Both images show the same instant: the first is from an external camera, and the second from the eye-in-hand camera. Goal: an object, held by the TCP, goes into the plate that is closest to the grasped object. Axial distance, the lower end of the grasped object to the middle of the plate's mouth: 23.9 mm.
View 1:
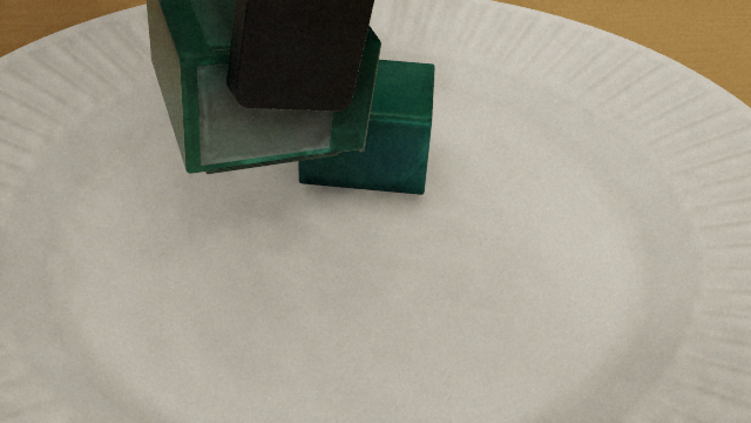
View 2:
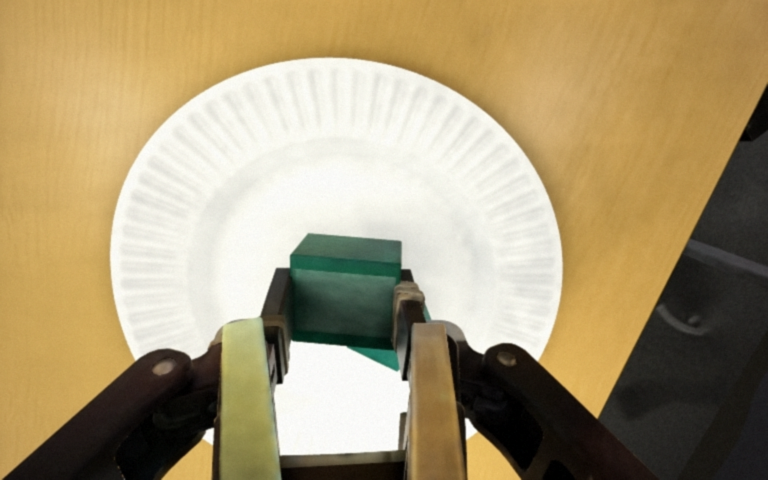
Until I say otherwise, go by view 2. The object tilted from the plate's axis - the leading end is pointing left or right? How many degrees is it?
Right, 6 degrees
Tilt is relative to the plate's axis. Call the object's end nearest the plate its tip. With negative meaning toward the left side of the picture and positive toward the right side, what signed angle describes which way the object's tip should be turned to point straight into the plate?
-6°
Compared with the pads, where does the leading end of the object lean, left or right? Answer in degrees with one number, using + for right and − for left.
9
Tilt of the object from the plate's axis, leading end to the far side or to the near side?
Near side
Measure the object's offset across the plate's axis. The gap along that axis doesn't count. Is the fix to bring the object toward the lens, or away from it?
Away from the lens, 22 mm.
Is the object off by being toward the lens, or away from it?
Toward the lens, 22 mm.
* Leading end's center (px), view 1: (254, 107)
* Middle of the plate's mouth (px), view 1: (356, 193)
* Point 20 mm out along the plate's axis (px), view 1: (358, 123)
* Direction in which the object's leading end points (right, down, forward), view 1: [-0.14, 0.72, 0.68]
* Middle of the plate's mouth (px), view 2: (338, 296)
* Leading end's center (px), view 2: (353, 275)
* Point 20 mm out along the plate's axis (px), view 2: (335, 314)
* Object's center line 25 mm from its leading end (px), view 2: (344, 302)
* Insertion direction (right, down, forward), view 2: [-0.06, -0.28, 0.96]
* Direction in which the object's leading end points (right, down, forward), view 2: [0.05, -0.32, 0.94]
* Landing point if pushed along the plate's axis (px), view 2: (354, 257)
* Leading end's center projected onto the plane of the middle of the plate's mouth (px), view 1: (260, 194)
